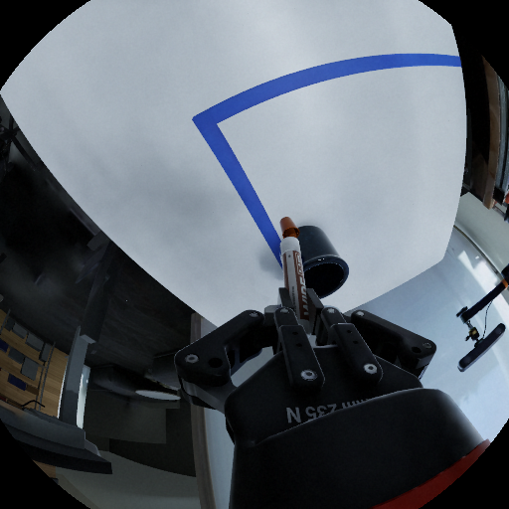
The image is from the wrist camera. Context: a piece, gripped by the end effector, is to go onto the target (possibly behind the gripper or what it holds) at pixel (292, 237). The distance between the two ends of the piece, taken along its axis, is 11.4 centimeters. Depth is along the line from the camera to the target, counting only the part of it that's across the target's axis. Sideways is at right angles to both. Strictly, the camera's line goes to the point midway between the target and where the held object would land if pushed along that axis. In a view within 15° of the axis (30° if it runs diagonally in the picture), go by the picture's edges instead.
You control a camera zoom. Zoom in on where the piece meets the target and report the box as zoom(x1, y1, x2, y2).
zoom(220, 190, 320, 290)
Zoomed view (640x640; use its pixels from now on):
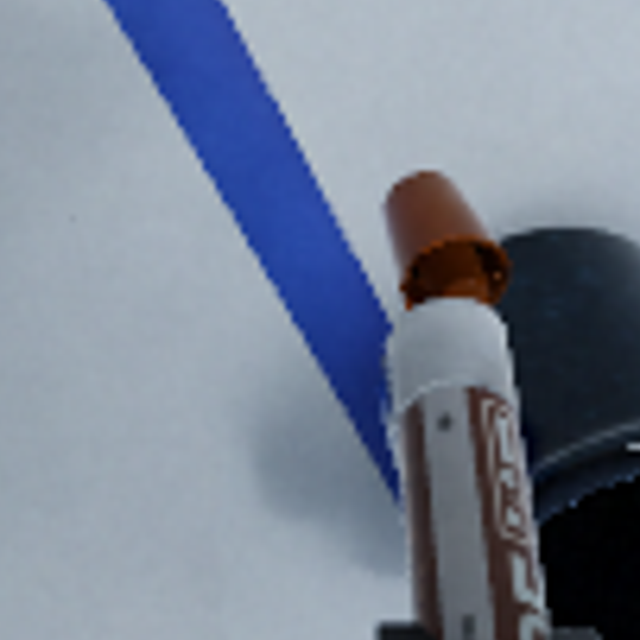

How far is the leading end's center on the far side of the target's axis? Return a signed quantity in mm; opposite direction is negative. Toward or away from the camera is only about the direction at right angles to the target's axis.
-6.6

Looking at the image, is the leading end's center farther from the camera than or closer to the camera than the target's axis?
Closer

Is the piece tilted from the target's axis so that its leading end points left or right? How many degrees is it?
Right, 10.8°

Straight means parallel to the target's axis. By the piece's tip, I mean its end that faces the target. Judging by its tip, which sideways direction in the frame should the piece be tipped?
Left

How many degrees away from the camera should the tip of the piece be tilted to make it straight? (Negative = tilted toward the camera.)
3.5°

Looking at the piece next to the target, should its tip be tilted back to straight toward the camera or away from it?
Its tip should be tilted back away from the camera.

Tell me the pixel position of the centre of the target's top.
[465, 302]

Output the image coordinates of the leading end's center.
[446, 338]

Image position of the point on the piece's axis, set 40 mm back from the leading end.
[473, 560]

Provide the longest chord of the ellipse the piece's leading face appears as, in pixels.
118 px

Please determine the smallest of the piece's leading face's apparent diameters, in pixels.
80 px

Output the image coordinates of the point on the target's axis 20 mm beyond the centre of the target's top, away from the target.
[500, 384]

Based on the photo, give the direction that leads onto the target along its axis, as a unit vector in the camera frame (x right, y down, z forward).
[-0.13, -0.67, 0.73]

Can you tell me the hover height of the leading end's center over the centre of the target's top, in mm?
13.2 mm

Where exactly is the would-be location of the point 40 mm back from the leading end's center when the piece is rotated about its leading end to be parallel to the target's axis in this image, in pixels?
[523, 533]

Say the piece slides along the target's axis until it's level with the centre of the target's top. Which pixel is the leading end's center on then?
[425, 286]
